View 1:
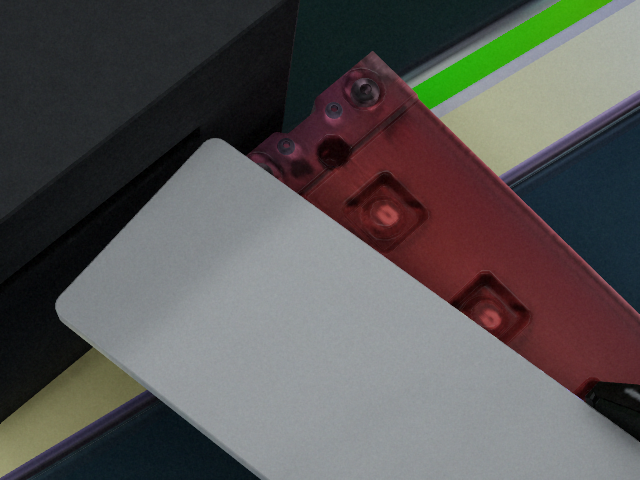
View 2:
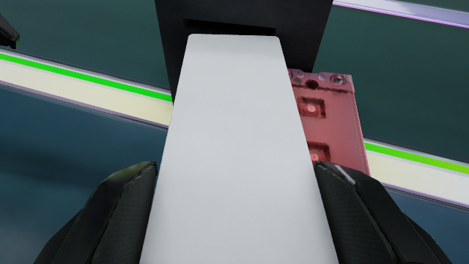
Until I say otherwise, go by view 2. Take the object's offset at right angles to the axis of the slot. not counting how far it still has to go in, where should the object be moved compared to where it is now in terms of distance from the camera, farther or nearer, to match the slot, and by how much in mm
nearer, 1.5 mm
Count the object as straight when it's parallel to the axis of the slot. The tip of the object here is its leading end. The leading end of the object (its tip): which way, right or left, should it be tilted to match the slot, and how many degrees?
Right, 7°
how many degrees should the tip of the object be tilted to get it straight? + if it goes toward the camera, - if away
+8°
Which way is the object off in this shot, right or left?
It's off to the right.
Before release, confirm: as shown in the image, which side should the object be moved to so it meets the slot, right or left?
Left
